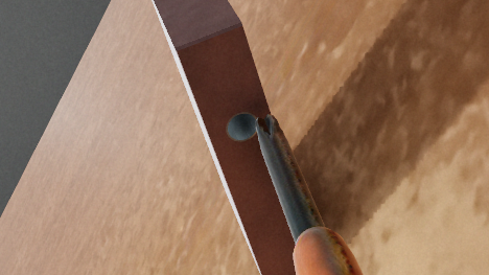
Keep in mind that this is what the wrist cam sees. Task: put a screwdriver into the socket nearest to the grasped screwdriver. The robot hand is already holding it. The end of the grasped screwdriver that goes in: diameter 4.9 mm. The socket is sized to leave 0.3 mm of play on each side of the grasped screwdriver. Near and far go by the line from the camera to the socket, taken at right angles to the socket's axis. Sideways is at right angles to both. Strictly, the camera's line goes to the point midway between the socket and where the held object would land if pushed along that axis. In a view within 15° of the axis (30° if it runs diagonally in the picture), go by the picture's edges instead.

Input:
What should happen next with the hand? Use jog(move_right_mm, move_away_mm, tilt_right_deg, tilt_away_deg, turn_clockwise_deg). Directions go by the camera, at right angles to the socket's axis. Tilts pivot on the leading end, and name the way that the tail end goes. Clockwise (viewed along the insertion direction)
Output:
jog(-4.0, 0.3, 4, 5, 0)
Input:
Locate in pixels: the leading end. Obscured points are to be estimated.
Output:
(264, 121)
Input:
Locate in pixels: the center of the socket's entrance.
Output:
(242, 126)
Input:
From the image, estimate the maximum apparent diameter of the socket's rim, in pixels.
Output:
30 px
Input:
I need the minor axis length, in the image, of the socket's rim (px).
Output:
25 px
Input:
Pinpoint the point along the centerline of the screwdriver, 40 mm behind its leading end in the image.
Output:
(319, 258)
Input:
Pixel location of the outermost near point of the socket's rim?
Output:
(236, 115)
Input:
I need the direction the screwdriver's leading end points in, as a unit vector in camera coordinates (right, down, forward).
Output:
[-0.19, -0.47, 0.86]
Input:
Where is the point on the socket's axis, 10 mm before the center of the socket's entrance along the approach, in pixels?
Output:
(257, 156)
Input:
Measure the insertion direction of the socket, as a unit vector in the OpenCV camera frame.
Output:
[-0.28, -0.50, 0.82]
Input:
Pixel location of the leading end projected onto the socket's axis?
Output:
(245, 132)
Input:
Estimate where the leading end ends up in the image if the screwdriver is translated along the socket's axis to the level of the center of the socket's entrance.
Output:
(261, 115)
